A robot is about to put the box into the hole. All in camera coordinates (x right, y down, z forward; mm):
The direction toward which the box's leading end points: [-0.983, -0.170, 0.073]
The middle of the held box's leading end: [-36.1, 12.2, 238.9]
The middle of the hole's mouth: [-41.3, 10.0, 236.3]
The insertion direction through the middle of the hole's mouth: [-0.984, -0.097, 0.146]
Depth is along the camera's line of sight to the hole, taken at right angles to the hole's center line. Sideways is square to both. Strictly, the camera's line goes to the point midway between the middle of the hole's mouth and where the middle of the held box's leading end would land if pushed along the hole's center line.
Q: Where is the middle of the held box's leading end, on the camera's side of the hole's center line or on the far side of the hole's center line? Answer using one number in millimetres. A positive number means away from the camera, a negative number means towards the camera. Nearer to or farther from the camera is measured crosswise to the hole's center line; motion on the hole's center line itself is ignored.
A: 3.5
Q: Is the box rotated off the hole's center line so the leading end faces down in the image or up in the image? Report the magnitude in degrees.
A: Up, 4°
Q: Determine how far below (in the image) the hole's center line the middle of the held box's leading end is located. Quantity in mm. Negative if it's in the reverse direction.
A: 1.5
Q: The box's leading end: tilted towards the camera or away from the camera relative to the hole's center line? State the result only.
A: Towards
